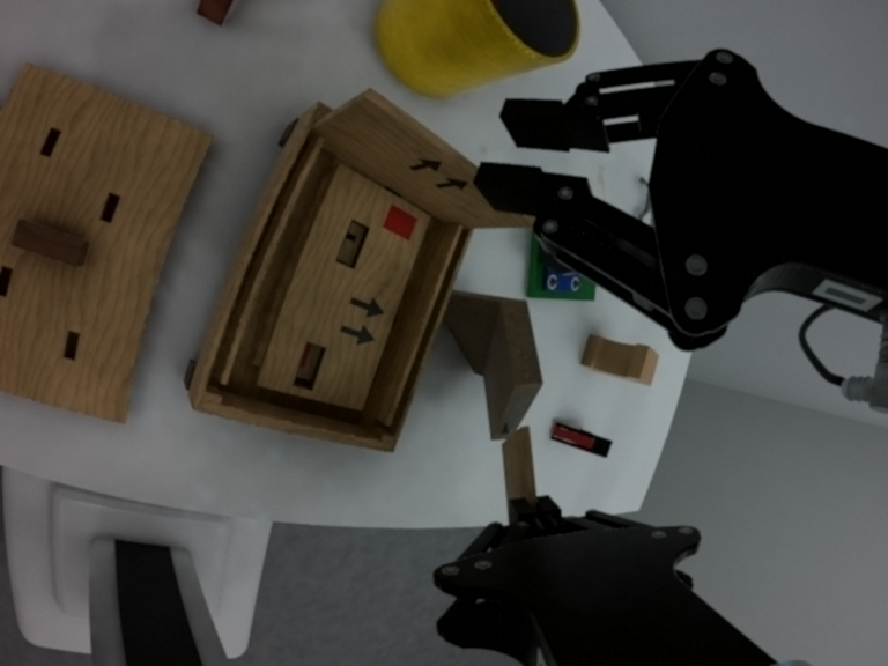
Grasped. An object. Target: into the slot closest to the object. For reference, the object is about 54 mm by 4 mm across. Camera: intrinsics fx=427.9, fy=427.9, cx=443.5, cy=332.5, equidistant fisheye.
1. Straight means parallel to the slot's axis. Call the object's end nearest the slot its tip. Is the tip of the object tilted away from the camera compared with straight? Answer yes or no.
no
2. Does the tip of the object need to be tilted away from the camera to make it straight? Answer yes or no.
yes
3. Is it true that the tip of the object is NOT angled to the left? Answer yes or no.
yes
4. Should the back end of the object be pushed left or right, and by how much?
Right, 2°
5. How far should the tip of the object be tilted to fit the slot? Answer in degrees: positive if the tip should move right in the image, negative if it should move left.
-2°
